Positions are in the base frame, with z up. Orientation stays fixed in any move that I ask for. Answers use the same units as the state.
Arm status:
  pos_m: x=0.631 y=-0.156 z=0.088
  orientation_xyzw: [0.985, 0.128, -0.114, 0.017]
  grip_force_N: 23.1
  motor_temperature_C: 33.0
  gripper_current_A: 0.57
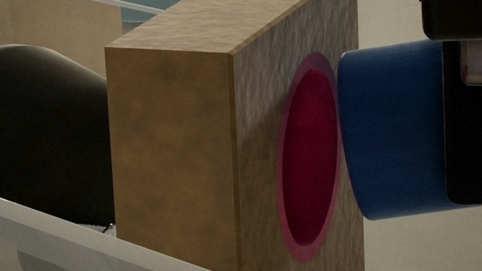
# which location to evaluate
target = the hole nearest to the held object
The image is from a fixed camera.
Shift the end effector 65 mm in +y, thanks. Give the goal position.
x=0.631 y=-0.091 z=0.088
